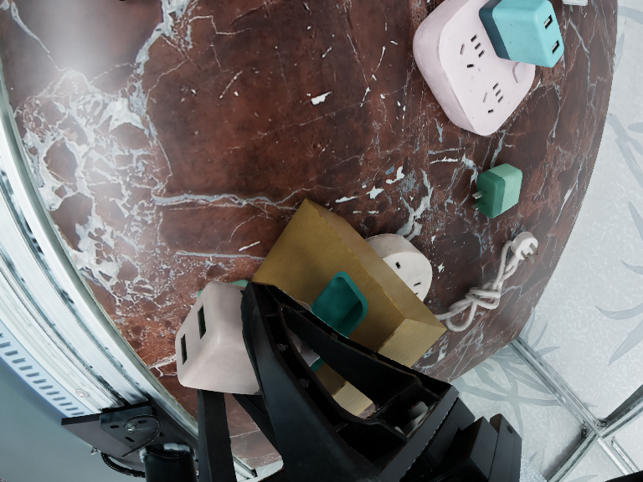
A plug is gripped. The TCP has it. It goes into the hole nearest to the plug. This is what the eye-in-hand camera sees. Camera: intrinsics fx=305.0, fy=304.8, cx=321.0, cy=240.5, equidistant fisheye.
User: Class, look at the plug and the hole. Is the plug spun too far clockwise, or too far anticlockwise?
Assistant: clockwise

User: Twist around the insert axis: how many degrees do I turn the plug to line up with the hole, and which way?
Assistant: 7°, counterclockwise

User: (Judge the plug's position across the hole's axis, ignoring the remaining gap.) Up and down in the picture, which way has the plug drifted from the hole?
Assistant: Down

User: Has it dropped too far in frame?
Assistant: Yes

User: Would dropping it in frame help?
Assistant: No

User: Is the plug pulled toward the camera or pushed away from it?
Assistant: pulled

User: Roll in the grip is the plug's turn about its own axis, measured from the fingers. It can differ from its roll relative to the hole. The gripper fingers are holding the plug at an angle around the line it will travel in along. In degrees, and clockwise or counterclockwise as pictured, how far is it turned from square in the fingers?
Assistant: 2 degrees, clockwise
